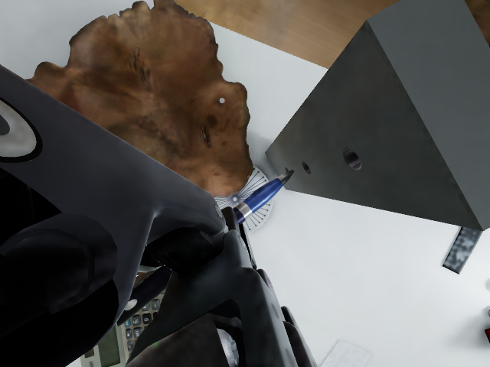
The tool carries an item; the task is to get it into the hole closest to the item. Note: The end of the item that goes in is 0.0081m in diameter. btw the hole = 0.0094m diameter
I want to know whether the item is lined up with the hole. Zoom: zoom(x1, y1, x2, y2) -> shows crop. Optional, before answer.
zoom(230, 110, 330, 210)
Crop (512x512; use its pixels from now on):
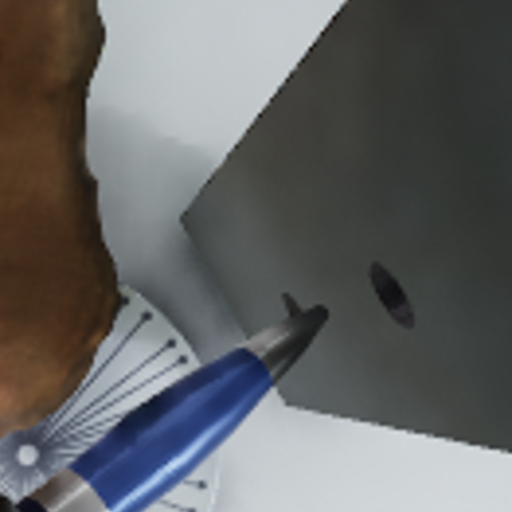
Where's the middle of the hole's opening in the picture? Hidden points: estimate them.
[391, 296]
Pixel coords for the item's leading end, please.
[323, 311]
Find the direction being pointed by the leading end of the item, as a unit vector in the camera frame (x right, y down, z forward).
[0.75, -0.56, 0.35]
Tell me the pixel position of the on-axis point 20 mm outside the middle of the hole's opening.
[269, 366]
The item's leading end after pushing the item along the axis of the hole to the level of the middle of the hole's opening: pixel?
[379, 279]
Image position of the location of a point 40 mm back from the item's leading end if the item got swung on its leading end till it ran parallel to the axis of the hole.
[80, 451]
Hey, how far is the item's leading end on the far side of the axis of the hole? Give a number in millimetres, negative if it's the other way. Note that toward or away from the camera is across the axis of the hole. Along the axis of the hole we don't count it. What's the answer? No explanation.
0.9
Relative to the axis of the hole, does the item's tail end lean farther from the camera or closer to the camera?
closer
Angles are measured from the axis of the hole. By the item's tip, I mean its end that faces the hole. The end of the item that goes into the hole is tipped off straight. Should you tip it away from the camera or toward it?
toward
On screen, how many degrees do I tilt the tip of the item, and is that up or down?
8.0°, down
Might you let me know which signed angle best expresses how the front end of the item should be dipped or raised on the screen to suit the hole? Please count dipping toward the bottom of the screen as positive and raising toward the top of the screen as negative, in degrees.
+8.0°
